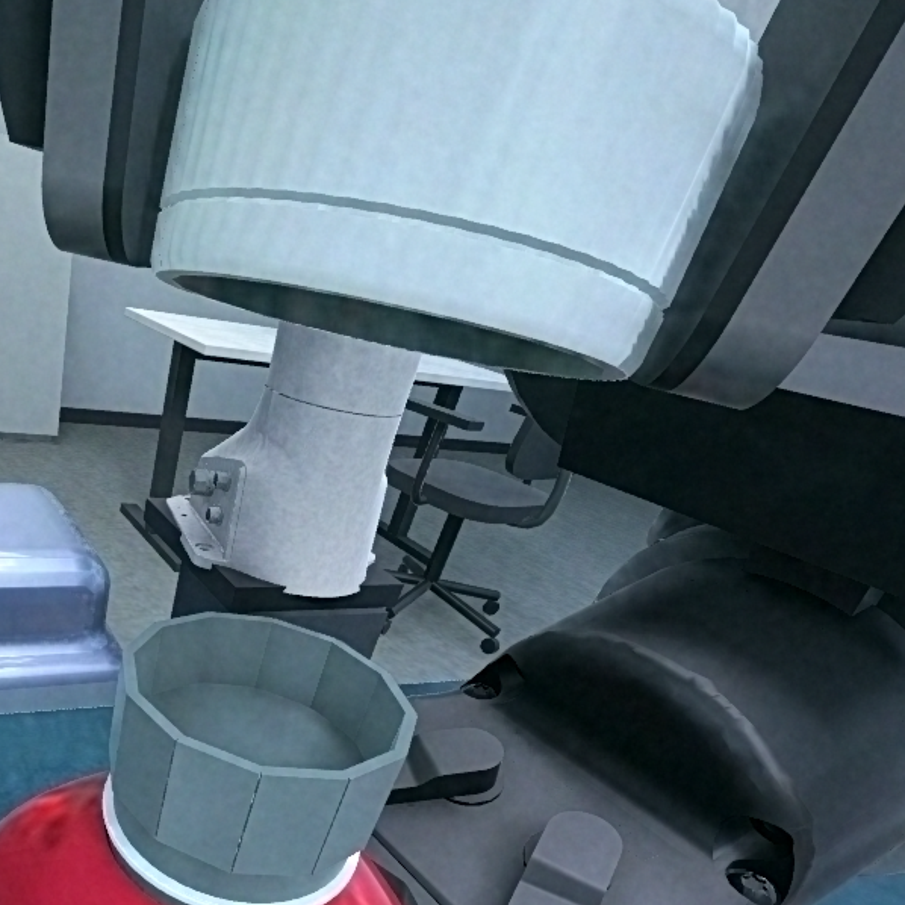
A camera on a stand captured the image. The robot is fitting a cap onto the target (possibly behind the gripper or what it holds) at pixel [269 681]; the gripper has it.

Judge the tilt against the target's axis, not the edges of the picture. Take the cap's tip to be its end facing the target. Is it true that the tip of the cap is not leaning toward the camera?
No

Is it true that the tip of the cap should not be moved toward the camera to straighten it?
Yes

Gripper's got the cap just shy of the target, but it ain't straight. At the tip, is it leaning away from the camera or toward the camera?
Toward
